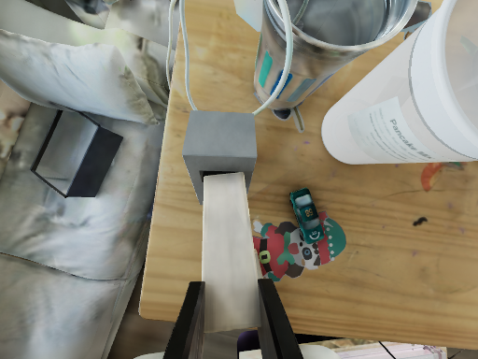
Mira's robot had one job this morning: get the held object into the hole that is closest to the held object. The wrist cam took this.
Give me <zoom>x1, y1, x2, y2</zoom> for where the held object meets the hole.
<zoom>70, 79, 350, 359</zoom>
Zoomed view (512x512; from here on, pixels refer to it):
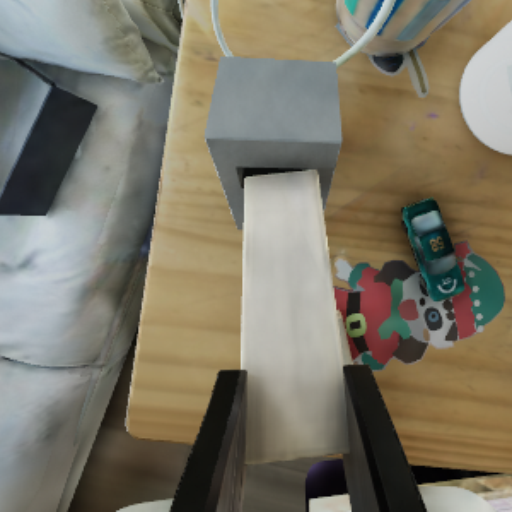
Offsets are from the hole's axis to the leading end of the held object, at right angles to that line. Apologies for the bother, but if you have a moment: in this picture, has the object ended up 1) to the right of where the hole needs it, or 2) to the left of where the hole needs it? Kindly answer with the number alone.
1
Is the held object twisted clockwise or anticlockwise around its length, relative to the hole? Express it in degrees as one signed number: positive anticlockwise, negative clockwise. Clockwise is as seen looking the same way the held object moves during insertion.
6.1
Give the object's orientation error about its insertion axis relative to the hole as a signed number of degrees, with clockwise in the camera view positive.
-6.1°
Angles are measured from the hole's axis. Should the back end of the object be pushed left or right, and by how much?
Left, 4.6°
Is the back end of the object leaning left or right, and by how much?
Right, 4.6°
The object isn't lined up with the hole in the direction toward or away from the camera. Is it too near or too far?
Too near
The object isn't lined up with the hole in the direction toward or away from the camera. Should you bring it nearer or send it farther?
Farther
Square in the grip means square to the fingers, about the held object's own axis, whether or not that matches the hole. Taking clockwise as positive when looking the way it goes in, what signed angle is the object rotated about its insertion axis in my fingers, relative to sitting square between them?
-5.4°
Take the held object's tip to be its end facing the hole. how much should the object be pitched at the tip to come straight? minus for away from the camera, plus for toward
+4.0°
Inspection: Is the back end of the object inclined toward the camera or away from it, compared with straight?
The back end is inclined 4.0° toward the camera.
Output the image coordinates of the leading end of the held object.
(283, 183)
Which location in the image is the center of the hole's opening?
(273, 179)
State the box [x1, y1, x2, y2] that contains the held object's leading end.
[244, 168, 318, 197]
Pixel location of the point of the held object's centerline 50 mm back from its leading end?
(292, 332)
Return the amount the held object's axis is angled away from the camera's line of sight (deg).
56.3°
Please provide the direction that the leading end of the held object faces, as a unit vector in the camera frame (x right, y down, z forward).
[-0.09, -0.83, 0.55]
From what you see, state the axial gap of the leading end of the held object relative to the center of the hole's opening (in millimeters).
4 mm
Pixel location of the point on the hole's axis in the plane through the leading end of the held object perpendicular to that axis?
(273, 187)
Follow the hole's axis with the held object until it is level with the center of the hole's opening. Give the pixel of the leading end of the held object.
(283, 175)
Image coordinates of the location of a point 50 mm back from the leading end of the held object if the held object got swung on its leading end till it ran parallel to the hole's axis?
(277, 334)
